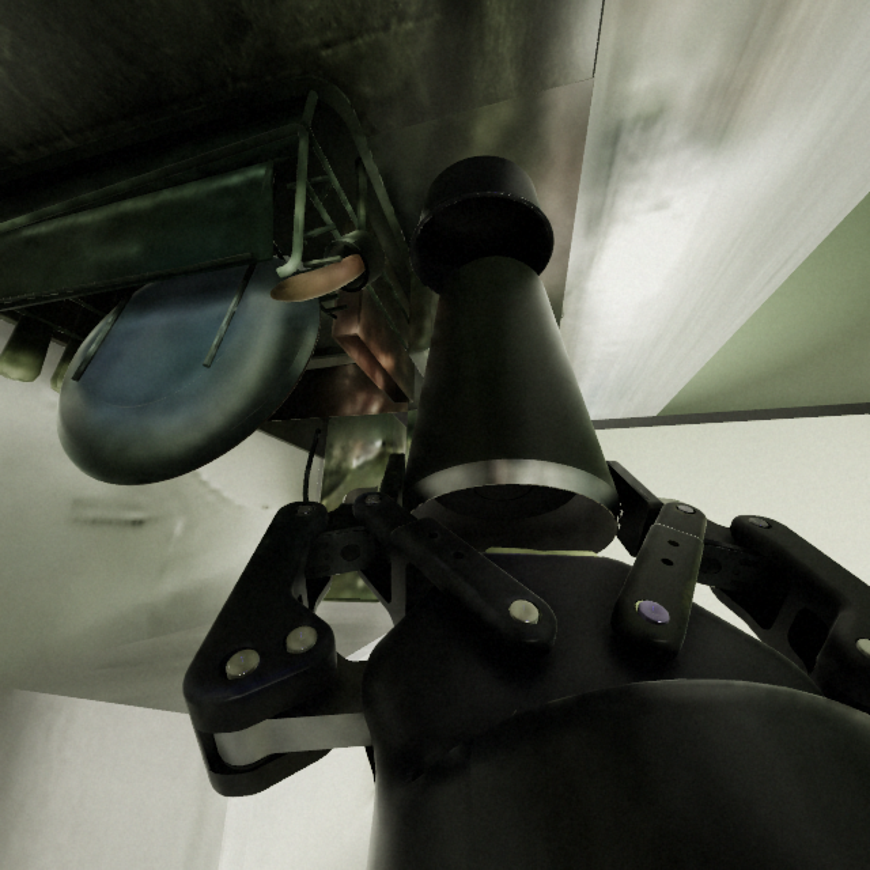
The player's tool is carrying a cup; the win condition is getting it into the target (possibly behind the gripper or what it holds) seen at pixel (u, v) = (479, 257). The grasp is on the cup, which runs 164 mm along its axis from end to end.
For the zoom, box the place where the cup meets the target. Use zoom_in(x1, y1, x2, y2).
zoom_in(140, 160, 670, 690)
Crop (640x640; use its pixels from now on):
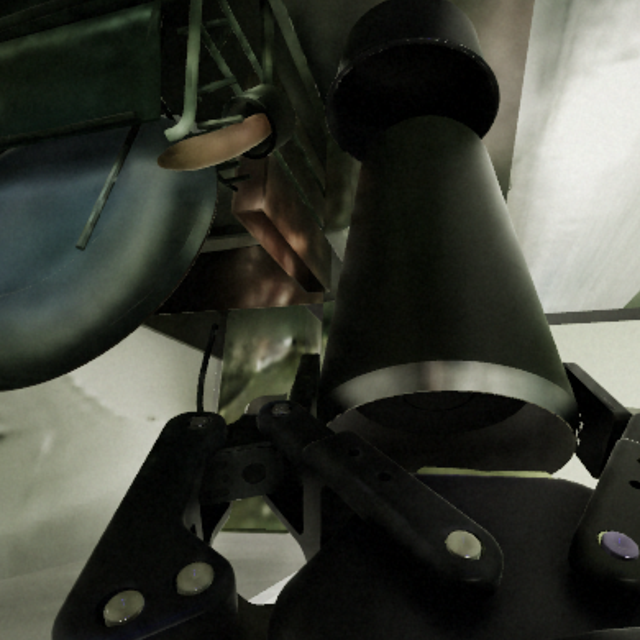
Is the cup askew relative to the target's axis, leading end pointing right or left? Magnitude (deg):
left, 1 degree
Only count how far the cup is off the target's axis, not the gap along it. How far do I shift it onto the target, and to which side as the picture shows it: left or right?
5.9 mm to the left
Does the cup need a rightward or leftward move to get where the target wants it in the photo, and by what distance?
Leftward, 5.9 mm
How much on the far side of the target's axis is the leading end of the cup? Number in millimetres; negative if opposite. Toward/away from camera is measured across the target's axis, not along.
27.5
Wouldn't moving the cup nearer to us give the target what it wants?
Yes
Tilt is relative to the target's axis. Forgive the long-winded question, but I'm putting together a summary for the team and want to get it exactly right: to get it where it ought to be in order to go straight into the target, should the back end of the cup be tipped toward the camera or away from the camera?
Away
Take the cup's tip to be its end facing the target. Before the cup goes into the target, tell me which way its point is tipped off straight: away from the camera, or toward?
Away
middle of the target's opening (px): (410, 117)
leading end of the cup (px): (423, 180)
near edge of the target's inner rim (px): (406, 43)
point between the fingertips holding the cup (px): (430, 368)
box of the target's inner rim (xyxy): [329, 43, 494, 169]
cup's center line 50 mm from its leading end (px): (428, 238)
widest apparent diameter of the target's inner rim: 166 px
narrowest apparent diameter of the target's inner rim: 124 px
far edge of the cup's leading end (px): (425, 232)
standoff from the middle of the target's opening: 18.0 mm
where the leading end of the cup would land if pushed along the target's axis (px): (422, 153)
